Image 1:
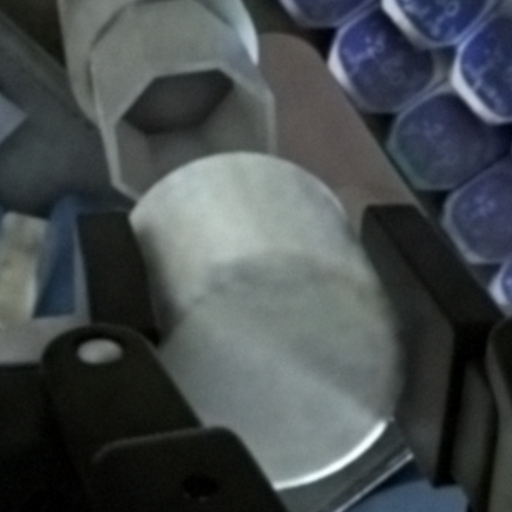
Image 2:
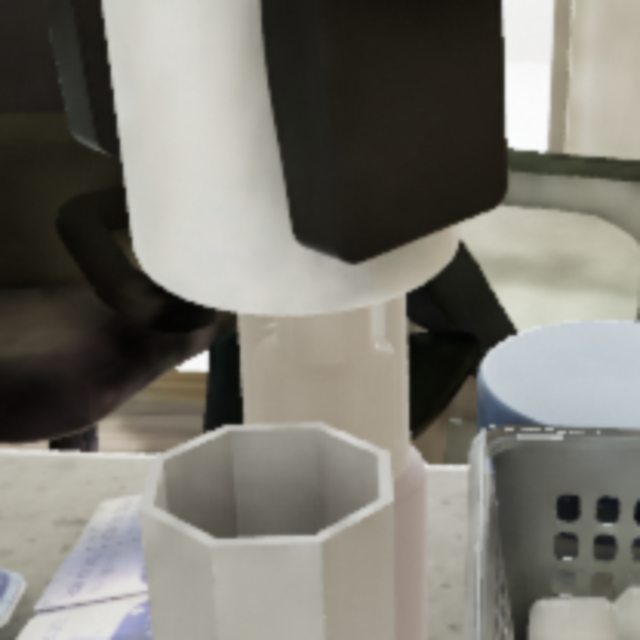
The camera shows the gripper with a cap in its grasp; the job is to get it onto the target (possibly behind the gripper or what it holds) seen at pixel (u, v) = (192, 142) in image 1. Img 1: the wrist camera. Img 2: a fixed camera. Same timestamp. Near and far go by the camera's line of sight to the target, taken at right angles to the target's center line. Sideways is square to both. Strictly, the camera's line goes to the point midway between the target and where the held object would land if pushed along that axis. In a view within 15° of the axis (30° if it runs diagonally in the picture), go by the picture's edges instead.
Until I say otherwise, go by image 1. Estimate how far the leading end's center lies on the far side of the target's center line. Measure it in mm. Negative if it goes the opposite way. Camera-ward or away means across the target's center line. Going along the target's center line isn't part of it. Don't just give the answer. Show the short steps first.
Image 1: leading end at (231, 258), target at (192, 142)
Image 2: leading end at (302, 250), target at (269, 479)
Let g be the gap along the axis, d the offset away from image 1's camera, and s the offset to the right in image 1
s ≈ -0.4 mm
In image 1 it looks 17.7 mm out along the axis: 0.43 g + 0.9 d = 17.7
In image 2 it looks 24.5 mm out along the axis: 0.87 g + 0.41 d + 0.28 s = 24.5
Solving: g = 24.5 mm, d = 7.9 mm
Answer: 7.9

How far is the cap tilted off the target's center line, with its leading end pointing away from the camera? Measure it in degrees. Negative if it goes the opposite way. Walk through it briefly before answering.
Leading end at (231, 258)
30 mm back along its center line: (269, 362)
If it were straight, that would be at (274, 377)
The difference has a component of 14.8 px towards the camera
At about 6.63 px/mm, that's 14.8 / 6.63 = 2.2 mm
Its rear end leans asin(2.2 / 30) = 4° that way, so its leading end points away from the camera
Answer: 4
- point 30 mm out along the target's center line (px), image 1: (224, 231)
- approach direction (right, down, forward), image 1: [-0.06, -0.45, 0.89]
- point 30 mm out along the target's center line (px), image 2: (255, 223)
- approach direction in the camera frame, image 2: [-0.06, 0.88, 0.47]
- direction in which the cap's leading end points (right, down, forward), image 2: [-0.04, 0.84, 0.53]
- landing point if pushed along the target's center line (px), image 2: (310, 450)
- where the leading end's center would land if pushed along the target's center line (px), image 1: (205, 184)
